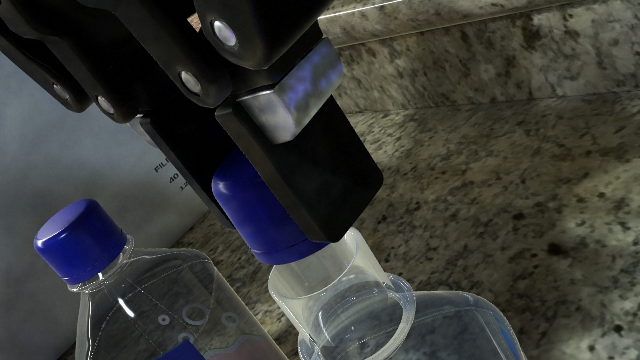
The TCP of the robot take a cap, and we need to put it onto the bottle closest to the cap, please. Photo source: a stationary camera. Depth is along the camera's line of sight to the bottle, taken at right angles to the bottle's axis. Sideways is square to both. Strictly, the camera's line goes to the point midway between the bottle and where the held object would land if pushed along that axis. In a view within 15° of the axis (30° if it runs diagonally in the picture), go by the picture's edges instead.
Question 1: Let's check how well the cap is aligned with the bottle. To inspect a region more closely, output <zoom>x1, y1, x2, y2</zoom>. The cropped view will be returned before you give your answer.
<zoom>190, 120, 390, 320</zoom>
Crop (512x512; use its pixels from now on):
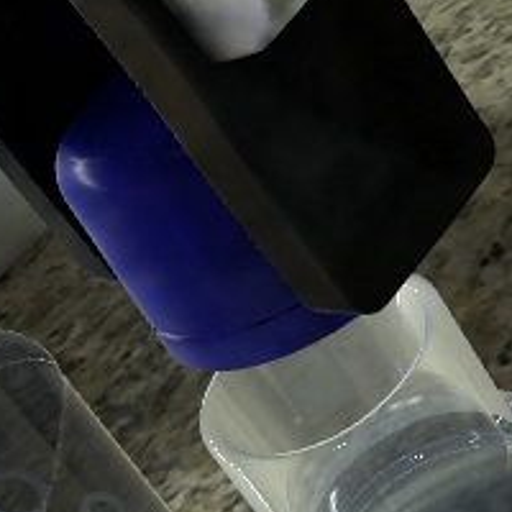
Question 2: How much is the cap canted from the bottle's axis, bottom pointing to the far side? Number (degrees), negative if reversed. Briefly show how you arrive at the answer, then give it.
If it were straight, the cap would be seen about 60° from end-on
It's seen about 64° from end-on
Its top leans 64 - 60 = 4° to the far side, so its bottom points to the near side
=> -4
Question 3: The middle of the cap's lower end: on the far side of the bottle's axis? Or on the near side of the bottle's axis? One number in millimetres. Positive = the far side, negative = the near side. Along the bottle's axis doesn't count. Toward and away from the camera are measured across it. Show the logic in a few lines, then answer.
Bottom at [305, 261], bottle at [319, 363]
Gap along the axis ≈ 5.1 mm
Pushed straight on, it lands at [330, 299]
Its miss has a component of 46.6 px to the far side
Scale that way ≈ 5.7 px/mm
Offset = 46.6 / 5.7 = 8.2 mm
=> 8.2
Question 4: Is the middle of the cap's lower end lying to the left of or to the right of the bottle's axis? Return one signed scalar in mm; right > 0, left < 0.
4.2
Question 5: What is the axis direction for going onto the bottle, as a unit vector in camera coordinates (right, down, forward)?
[0.47, 0.76, 0.45]
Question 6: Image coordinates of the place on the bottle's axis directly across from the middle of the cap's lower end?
[292, 324]
